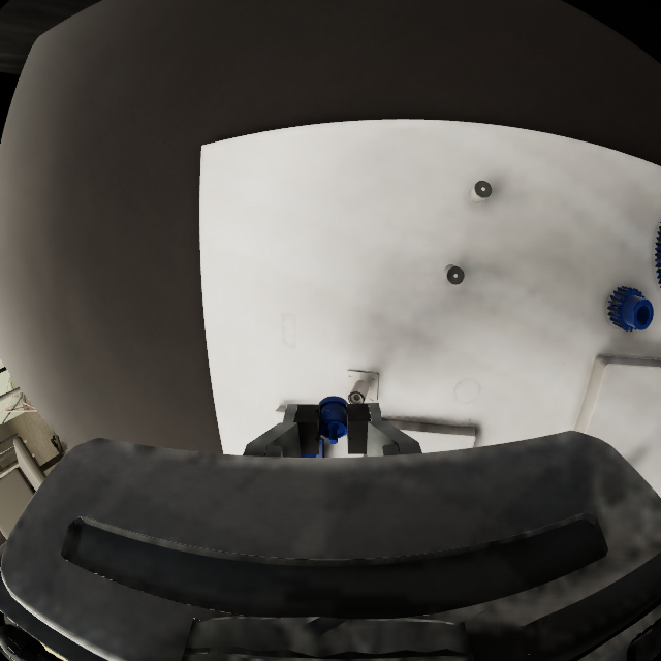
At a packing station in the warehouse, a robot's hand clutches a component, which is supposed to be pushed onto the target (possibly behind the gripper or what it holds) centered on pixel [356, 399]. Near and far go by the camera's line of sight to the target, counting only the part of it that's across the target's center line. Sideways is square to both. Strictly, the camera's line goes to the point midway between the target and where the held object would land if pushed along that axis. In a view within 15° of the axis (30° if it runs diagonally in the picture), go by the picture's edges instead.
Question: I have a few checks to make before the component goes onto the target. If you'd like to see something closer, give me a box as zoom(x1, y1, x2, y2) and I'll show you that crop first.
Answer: zoom(270, 370, 380, 480)
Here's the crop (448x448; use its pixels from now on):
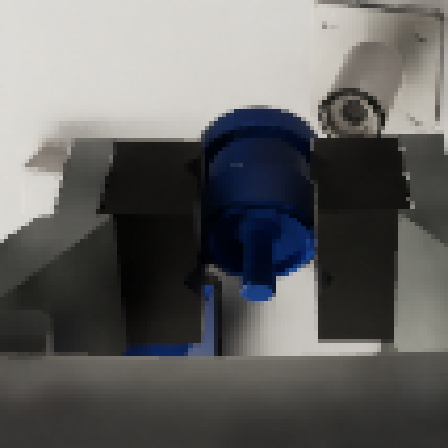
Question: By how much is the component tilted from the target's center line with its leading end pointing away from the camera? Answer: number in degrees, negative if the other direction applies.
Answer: -9
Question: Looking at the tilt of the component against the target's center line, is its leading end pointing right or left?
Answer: left
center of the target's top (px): (350, 120)
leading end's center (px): (259, 148)
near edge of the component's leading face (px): (283, 106)
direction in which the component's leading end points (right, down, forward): [0.01, -0.51, 0.86]
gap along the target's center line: 10.6 mm
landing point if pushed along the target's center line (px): (281, 108)
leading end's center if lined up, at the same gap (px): (332, 161)
